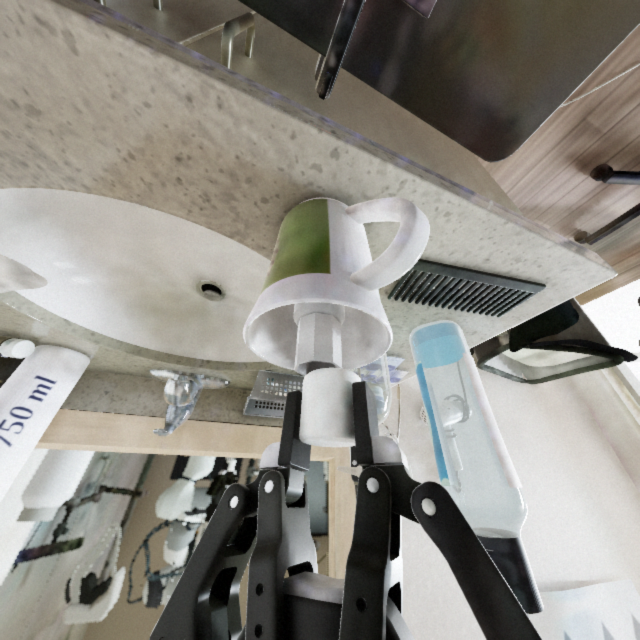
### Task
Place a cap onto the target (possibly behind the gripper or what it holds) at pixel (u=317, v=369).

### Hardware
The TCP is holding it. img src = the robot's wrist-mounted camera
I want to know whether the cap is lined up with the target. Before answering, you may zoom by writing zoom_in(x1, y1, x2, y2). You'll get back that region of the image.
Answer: zoom_in(270, 350, 390, 470)
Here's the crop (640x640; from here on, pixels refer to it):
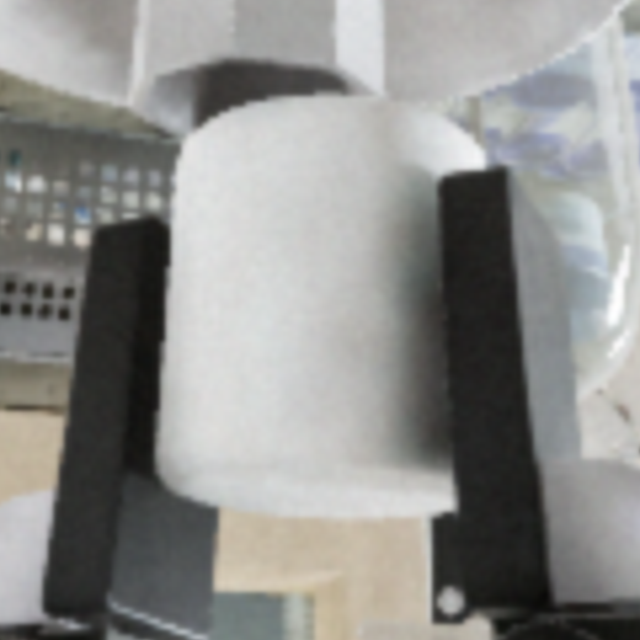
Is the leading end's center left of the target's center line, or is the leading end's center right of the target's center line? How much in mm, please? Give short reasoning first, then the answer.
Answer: Leading end at (331, 154), target at (254, 104)
Gap along the axis ≈ 4.2 mm
Pushed straight on, it lands at (330, 119)
Its miss has a component of 76.0 px right
Scale that way ≈ 8.84 px/mm
Offset = 76.0 / 8.84 = 8.6 mm
Answer: right, 8.6 mm
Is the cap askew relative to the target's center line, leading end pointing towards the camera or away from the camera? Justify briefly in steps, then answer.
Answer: If it were straight, the cap would be seen about 70° from end-on
It's seen about 67° from end-on
Its back end leans 70 - 67 = 3° towards the camera, so its leading end points away from the camera
Answer: away
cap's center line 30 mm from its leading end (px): (329, 446)
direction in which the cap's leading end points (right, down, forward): [0.04, -0.80, 0.60]
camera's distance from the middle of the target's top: 14.2 cm
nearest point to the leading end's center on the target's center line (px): (253, 140)
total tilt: 3 degrees
